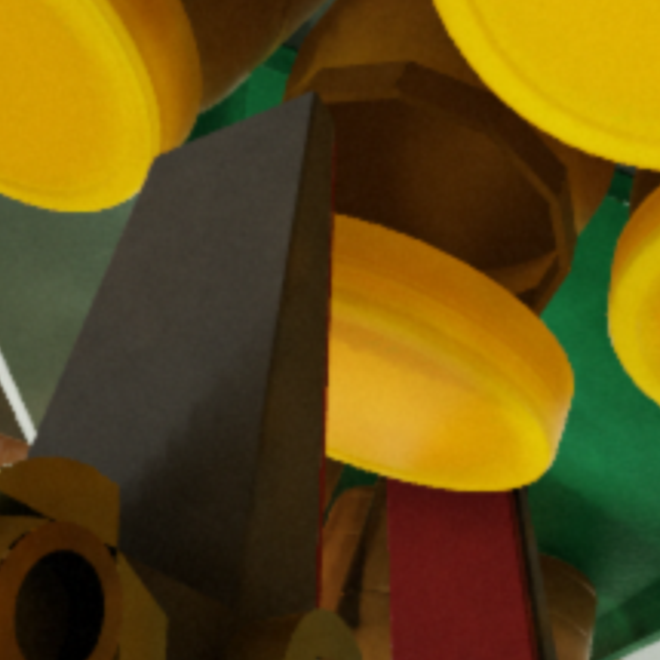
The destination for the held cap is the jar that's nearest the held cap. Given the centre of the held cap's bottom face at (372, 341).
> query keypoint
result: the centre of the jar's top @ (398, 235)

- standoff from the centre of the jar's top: 16 mm
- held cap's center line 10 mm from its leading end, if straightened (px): (348, 396)

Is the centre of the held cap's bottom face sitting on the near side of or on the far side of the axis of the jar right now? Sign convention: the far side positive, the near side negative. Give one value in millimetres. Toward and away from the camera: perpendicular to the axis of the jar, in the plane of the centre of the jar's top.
6

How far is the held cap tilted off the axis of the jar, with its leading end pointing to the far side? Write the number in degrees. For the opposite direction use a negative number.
-9

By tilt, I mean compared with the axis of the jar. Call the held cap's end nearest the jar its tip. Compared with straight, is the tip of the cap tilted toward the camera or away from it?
The tip is tilted 9° toward the camera.
